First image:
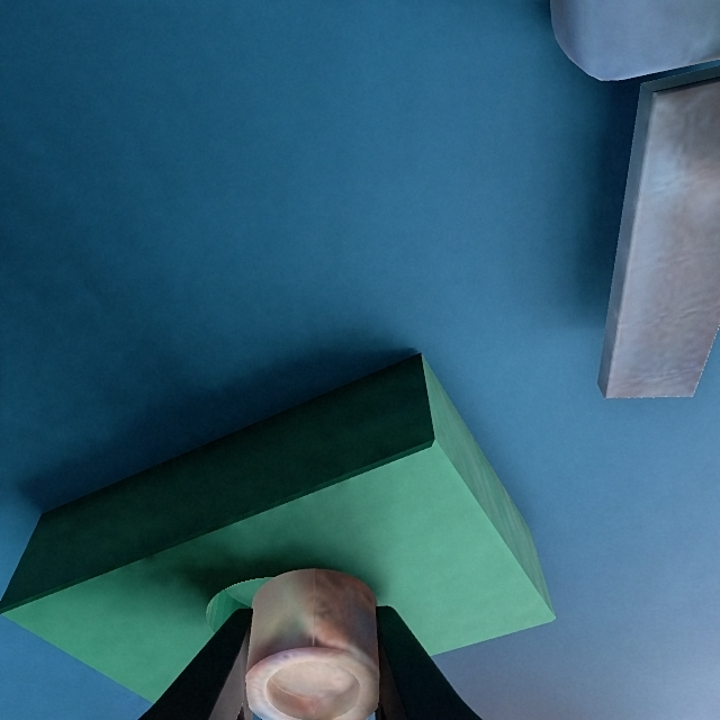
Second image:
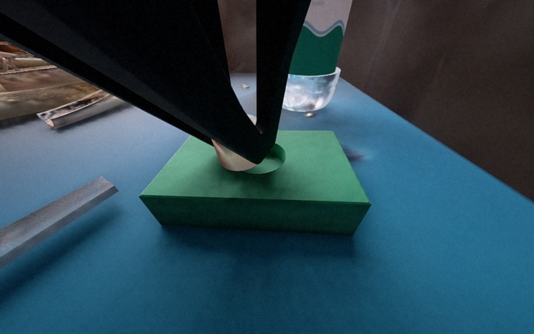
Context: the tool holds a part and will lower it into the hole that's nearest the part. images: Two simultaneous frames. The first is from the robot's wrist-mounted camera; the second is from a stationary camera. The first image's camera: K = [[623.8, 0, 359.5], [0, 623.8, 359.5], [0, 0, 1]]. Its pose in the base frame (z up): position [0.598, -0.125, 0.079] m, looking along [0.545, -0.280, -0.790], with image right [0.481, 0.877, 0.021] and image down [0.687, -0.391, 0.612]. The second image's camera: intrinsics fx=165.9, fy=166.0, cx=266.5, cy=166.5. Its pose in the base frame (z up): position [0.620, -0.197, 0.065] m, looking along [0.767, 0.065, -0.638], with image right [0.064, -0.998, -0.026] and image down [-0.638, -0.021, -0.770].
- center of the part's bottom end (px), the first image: x=315, y=609
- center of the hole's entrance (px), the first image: x=282, y=620
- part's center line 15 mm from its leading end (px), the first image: x=312, y=693
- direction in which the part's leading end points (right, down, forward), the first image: [-0.03, -0.54, 0.84]
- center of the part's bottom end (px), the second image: x=241, y=154
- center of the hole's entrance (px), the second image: x=258, y=154
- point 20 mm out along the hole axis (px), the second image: x=255, y=115
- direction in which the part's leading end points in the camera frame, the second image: [0.08, 0.72, 0.69]
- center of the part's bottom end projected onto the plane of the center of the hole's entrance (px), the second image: x=241, y=156
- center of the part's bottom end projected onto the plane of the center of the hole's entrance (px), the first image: x=315, y=603
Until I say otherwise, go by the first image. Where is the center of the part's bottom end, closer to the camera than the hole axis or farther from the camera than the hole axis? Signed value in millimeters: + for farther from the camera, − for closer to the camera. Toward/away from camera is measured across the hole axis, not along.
-6.0
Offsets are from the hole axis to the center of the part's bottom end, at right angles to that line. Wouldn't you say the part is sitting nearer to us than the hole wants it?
Yes
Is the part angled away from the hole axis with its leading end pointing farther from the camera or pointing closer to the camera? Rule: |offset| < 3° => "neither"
farther
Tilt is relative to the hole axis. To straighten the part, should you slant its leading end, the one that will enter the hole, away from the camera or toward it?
toward
